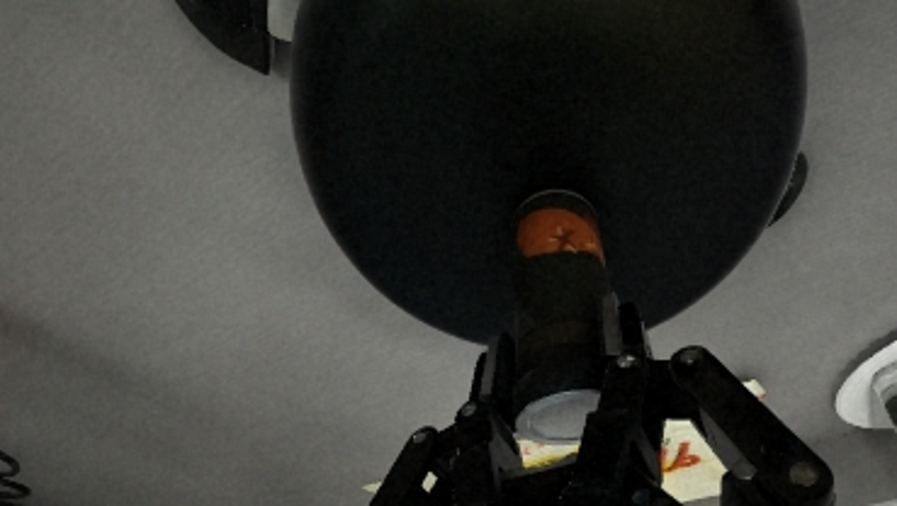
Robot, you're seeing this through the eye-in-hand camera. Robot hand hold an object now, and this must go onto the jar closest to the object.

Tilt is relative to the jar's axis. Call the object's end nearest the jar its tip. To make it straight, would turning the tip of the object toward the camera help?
No
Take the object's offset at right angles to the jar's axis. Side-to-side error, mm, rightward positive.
-1.4 mm
